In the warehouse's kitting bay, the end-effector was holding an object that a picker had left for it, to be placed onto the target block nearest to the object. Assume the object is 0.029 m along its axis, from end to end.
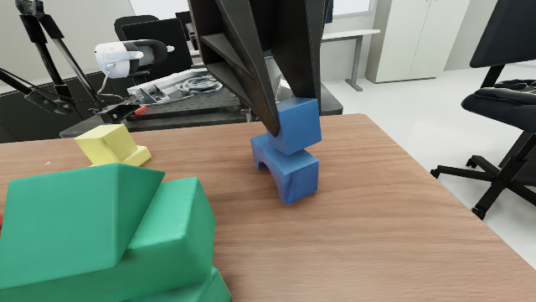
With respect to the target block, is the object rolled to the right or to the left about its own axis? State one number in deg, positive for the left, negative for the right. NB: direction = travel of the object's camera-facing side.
0
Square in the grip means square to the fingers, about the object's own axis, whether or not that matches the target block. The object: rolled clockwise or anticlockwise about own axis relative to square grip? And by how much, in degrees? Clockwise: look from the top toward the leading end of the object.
1 degree anticlockwise
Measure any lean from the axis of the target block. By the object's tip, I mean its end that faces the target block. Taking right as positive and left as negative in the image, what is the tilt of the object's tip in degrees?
7°
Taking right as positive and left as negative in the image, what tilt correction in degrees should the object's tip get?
-7°
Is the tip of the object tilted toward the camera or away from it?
toward
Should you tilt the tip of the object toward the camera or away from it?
away
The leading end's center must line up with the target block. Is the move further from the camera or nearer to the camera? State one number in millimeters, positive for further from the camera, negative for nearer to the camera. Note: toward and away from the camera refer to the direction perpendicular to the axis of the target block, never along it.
5
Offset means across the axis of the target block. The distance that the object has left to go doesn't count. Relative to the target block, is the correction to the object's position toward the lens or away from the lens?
Away from the lens
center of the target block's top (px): [280, 147]
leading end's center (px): [294, 142]
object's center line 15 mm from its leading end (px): [291, 123]
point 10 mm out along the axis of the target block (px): [279, 136]
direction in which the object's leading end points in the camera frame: [0.22, 0.89, 0.40]
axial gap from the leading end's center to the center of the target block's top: 6 mm
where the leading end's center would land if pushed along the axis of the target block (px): [294, 150]
